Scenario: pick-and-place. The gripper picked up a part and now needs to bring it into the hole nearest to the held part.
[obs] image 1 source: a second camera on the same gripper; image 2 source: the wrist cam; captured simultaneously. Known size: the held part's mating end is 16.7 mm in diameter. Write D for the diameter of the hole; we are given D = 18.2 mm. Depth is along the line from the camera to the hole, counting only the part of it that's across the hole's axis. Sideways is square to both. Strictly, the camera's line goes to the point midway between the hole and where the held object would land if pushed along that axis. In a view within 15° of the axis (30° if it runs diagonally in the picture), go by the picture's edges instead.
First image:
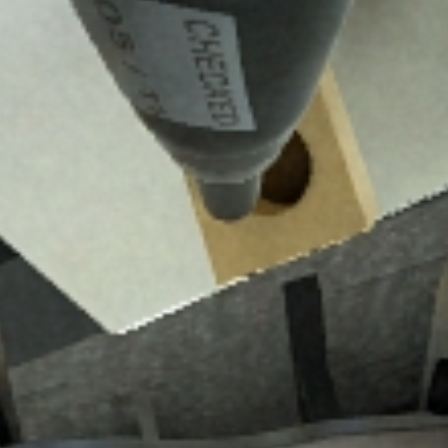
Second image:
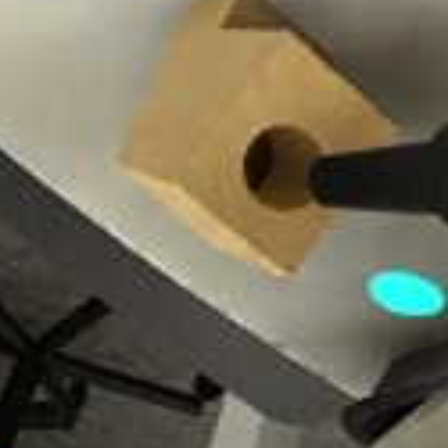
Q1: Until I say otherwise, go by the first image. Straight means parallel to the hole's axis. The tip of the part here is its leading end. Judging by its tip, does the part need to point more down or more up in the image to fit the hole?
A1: up
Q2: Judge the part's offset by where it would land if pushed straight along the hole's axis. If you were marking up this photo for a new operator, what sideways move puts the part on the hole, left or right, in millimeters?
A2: Right, 2.4 mm
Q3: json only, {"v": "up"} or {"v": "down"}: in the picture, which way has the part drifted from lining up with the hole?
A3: {"v": "down"}
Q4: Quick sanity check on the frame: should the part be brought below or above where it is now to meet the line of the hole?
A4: Above
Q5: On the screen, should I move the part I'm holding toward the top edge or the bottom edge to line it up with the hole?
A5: top
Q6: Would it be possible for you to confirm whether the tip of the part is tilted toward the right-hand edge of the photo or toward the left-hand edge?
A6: It is tilted toward the left-hand edge.
